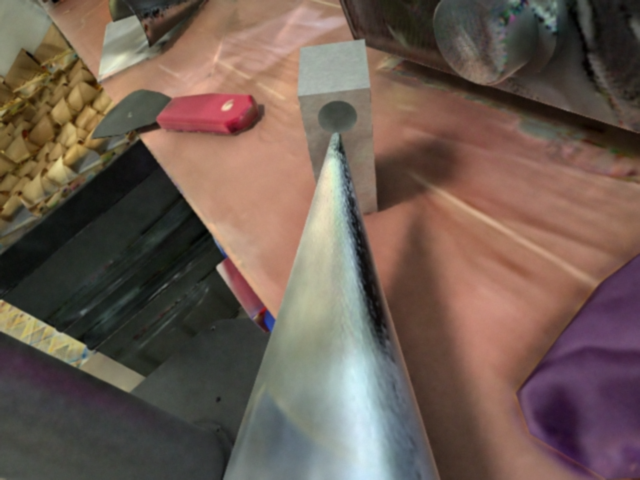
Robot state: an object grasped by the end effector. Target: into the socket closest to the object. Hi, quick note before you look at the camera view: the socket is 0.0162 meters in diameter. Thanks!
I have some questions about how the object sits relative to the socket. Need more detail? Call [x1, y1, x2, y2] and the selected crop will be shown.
[250, 50, 450, 250]
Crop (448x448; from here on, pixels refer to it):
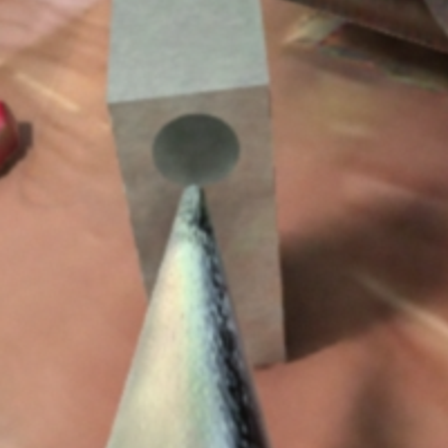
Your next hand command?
Tilt the object's back end 2° right and 12° closer to the camera, pivoting on its leading end. Move the object 5 mm closer to the camera. Then slide it straight in.
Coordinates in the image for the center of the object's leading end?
(194, 184)
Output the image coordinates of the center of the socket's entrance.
(195, 151)
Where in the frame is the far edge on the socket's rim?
(197, 187)
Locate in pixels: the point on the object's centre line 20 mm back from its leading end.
(193, 272)
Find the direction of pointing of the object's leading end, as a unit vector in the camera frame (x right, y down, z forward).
[0.03, -0.89, 0.45]
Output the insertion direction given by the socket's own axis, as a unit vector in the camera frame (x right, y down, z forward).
[0.00, -0.78, 0.63]
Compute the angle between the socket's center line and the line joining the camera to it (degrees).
36
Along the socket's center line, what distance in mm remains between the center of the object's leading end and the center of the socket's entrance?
3 mm
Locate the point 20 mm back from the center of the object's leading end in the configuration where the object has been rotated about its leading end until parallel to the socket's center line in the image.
(196, 257)
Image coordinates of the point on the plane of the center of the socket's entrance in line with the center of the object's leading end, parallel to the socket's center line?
(193, 174)
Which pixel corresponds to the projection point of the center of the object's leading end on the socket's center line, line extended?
(196, 161)
